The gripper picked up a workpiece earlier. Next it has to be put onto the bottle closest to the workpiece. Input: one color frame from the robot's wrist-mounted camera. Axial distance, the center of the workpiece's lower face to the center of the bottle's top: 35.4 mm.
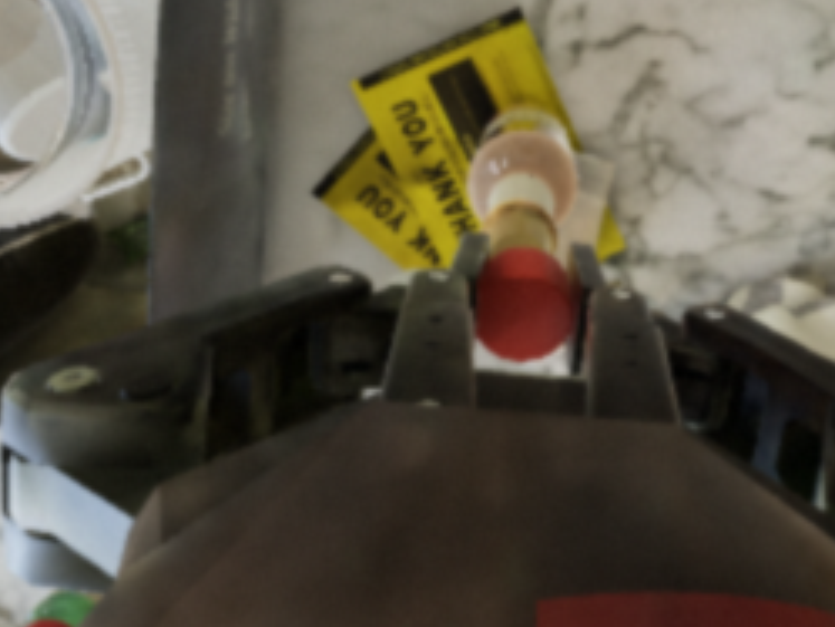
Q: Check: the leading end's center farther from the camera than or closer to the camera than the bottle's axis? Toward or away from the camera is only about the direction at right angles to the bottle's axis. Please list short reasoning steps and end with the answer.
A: Leading end at (523, 287), bottle at (517, 260)
Gap along the axis ≈ 35.4 mm
Pushed straight on, it lands at (524, 239)
Its miss has a component of 21.5 px closer to the camera
Scale that way ≈ 3.04 px/mm
Offset = 21.5 / 3.04 = 7.1 mm
Answer: closer

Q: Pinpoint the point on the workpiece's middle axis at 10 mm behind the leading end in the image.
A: (522, 309)

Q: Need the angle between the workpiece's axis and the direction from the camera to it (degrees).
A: 32
